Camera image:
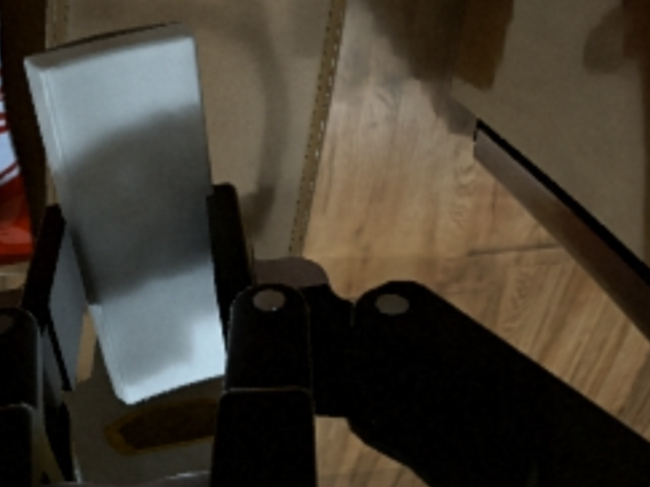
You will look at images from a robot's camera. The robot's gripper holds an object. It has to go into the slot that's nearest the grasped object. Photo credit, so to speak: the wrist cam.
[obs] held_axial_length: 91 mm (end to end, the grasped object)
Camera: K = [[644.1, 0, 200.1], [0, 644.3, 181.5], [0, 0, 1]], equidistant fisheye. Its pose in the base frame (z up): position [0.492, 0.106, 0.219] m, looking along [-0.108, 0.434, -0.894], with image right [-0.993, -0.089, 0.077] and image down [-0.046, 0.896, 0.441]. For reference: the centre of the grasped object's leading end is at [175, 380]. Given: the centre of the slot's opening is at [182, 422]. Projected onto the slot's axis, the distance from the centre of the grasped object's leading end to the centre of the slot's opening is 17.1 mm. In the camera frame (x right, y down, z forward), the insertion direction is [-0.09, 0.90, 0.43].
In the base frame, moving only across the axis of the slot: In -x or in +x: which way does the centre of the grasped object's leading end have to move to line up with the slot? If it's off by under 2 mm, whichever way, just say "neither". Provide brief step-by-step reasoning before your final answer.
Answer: Move right ≈ 3.1 mm, along [-0.99, 0.00, 0.12]
Move away from the camera ≈ 1.2 mm, along [-0.12, 0.00, -0.99]
x: 3.1 × -0.99 + 1.2 × -0.12 = -3.2 mm
Answer: -x
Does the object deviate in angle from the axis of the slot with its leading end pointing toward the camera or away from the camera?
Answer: away
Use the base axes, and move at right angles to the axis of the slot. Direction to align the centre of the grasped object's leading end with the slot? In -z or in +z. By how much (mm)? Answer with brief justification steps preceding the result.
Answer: Move right ≈ 3.1 mm, along [-0.99, 0.00, 0.12]
Move away from the camera ≈ 1.2 mm, along [-0.12, 0.00, -0.99]
z: 3.1 × 0.12 + 1.2 × -0.99 = -0.8 mm
Answer: -z, 0.8 mm
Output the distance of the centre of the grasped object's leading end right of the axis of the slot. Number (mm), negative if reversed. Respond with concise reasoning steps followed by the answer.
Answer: Leading end at [175, 380], slot at [182, 422]
Gap along the axis ≈ 17.1 mm
Pushed straight in, it lands at [171, 424]
Its miss has a component of 11.2 px left
Scale that way ≈ 3.64 px/mm
Offset = 11.2 / 3.64 = 3.1 mm
Answer: -3.1
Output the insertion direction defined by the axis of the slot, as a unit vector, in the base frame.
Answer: [0.00, 1.00, 0.00]
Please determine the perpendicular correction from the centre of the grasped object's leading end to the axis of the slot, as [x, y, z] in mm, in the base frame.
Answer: [-3.2, 0.0, -0.8]
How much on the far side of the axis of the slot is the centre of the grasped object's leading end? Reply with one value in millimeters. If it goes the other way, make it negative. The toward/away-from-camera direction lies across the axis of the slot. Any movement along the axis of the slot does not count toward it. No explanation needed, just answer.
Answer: -1.2
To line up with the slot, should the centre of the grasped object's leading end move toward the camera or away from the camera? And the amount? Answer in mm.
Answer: away, 1.2 mm
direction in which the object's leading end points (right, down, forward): [0.11, 0.85, 0.52]
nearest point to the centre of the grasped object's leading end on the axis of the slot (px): [187, 379]
